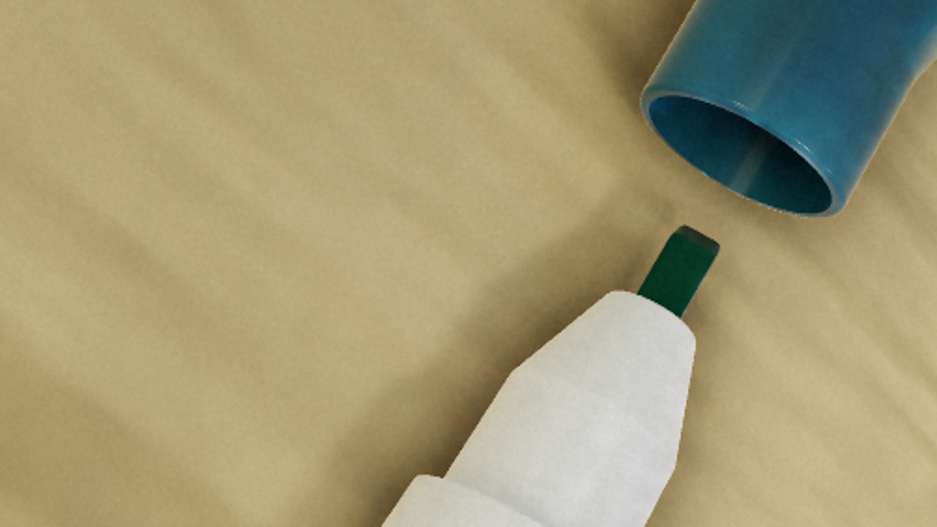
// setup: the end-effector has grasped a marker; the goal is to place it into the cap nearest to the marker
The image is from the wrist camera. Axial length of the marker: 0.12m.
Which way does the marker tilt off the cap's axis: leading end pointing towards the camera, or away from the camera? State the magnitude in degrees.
away, 4°
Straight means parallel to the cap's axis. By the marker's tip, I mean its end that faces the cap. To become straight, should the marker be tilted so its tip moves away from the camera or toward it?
It should be tilted so its tip moves toward the camera.
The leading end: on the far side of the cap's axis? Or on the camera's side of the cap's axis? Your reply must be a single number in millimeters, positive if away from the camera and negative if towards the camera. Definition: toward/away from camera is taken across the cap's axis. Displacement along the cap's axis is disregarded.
6
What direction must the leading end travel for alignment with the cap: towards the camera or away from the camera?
towards
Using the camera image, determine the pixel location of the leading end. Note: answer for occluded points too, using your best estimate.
(705, 226)
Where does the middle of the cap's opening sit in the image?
(739, 156)
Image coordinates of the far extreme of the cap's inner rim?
(723, 184)
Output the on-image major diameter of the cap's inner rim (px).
206 px
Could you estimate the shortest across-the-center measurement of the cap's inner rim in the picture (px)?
68 px
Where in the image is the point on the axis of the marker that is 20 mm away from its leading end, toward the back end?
(556, 484)
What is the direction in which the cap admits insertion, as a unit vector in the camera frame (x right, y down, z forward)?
[0.49, -0.86, 0.13]
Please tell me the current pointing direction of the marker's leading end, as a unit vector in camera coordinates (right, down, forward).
[0.49, -0.85, 0.20]
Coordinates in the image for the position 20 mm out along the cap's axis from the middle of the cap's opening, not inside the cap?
(584, 427)
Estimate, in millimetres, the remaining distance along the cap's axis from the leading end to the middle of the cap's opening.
3 mm
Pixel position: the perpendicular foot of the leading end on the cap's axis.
(713, 201)
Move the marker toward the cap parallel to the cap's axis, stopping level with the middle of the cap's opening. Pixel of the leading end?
(730, 183)
